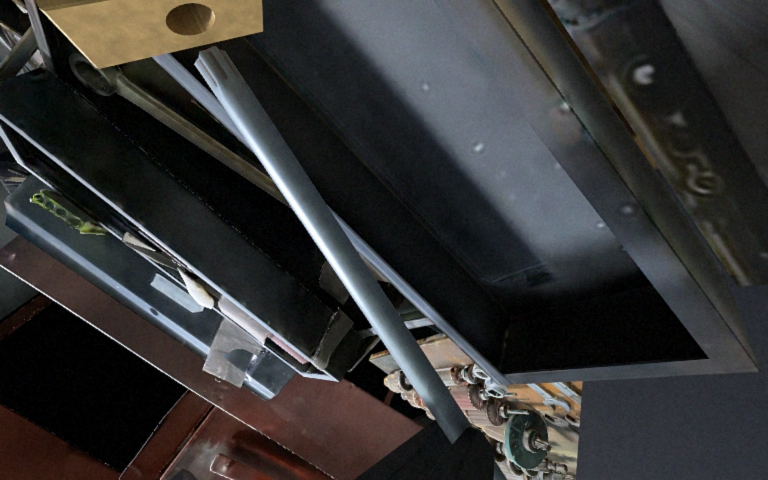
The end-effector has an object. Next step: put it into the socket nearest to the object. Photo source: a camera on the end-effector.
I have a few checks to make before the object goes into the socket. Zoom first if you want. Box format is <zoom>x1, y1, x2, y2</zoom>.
<zoom>110, 0, 330, 220</zoom>
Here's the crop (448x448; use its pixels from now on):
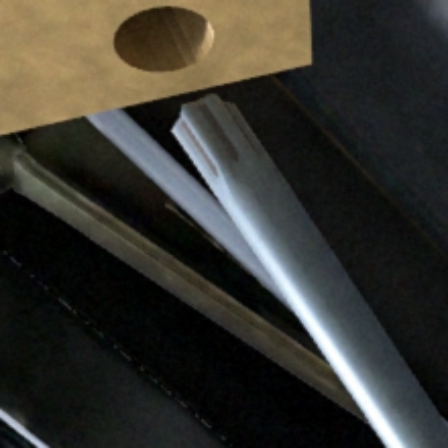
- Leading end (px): (200, 112)
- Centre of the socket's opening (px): (165, 41)
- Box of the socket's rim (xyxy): [113, 6, 213, 72]
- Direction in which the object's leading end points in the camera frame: [-0.53, -0.83, -0.16]
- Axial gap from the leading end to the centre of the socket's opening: 8.2 mm
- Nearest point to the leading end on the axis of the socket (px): (195, 104)
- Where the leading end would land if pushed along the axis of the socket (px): (171, 50)
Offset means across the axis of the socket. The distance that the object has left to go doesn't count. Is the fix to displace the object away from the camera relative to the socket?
No
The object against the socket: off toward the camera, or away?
away
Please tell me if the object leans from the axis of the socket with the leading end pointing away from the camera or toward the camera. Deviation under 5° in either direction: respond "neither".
neither
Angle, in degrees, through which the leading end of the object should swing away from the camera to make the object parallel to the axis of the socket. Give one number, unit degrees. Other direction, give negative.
1
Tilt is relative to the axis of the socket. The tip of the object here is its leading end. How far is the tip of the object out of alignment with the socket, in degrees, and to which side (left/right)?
9 degrees, left
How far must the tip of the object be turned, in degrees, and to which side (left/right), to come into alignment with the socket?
9 degrees, right
